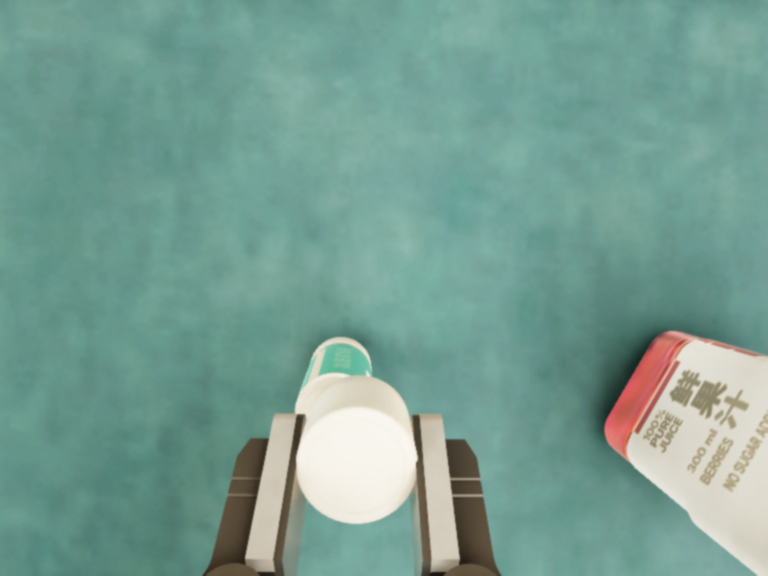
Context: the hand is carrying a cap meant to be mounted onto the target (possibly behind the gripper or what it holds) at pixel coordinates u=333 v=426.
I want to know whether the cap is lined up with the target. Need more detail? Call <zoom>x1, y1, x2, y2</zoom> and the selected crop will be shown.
<zoom>250, 270, 490, 510</zoom>
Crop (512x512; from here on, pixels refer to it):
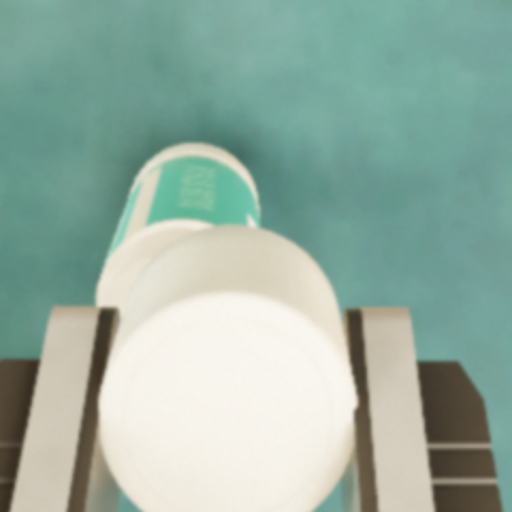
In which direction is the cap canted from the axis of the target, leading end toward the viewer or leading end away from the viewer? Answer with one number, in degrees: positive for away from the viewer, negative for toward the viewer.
-2
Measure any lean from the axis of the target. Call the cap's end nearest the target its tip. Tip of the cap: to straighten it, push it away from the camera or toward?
Away
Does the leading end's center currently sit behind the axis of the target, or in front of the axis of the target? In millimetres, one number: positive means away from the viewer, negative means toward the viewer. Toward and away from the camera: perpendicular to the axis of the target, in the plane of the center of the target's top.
-7.8
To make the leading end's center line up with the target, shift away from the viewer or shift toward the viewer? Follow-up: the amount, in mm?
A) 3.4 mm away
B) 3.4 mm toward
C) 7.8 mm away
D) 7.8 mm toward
C
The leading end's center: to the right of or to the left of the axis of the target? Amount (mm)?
6.6 mm right
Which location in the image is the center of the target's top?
x=177, y=333
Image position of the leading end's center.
x=231, y=331
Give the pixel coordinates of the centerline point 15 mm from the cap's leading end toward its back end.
x=229, y=378
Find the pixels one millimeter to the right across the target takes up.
7.6
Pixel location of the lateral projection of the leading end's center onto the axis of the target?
x=169, y=393
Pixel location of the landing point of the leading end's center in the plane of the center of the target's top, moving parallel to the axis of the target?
x=232, y=279
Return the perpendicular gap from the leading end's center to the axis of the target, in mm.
10.2
